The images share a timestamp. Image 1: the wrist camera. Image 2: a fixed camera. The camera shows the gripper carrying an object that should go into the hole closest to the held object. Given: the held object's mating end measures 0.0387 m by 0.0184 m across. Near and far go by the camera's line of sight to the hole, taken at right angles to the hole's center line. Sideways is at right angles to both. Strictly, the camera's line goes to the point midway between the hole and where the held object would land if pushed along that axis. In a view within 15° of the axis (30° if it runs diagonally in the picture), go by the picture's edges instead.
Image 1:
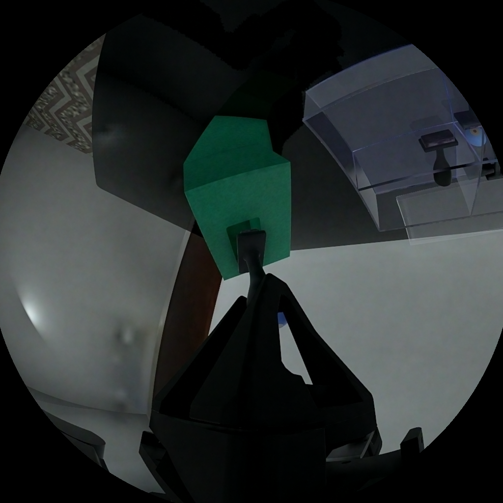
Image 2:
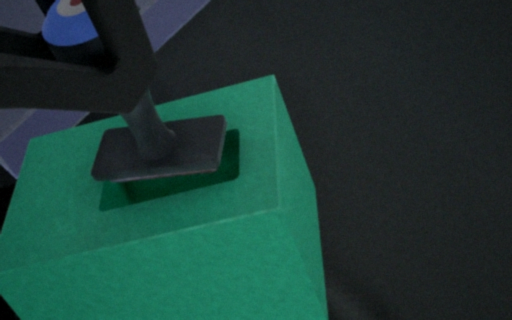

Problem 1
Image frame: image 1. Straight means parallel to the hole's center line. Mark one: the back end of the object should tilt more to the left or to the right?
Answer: right
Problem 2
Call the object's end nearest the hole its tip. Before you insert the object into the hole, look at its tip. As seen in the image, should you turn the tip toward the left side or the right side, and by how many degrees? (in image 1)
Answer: The left side, 6 degrees
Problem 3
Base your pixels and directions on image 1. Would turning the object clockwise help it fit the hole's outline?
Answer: No.
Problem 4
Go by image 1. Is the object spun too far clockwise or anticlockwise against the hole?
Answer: clockwise
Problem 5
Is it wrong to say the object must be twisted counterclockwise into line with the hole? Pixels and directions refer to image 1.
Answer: No
